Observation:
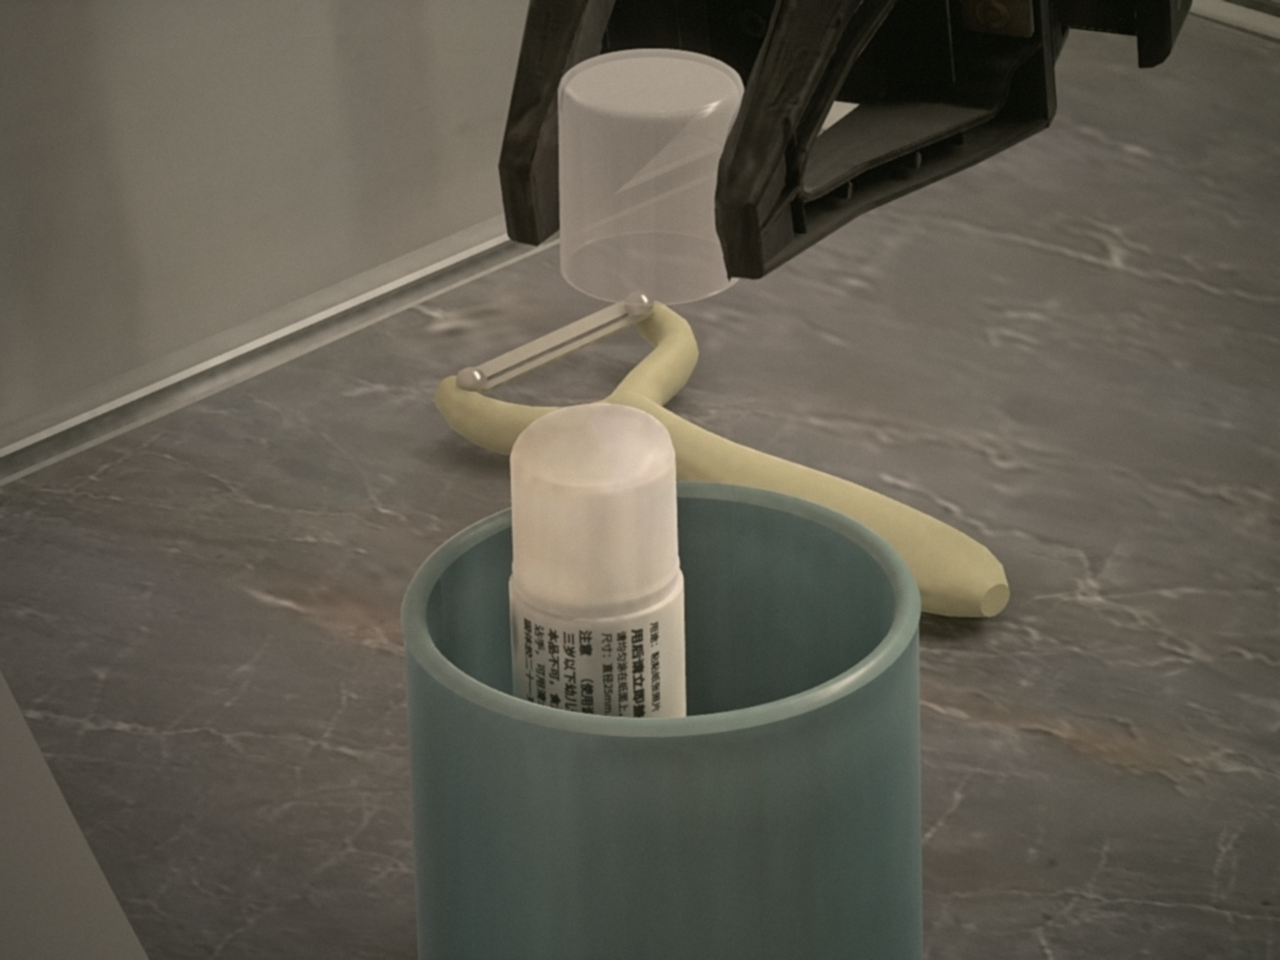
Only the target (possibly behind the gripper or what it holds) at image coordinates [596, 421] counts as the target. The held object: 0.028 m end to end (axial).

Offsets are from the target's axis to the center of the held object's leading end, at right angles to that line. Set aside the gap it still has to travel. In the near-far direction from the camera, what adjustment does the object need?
Move it farther from the camera.
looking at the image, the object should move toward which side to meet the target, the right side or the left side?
the left side
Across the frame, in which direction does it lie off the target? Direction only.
right
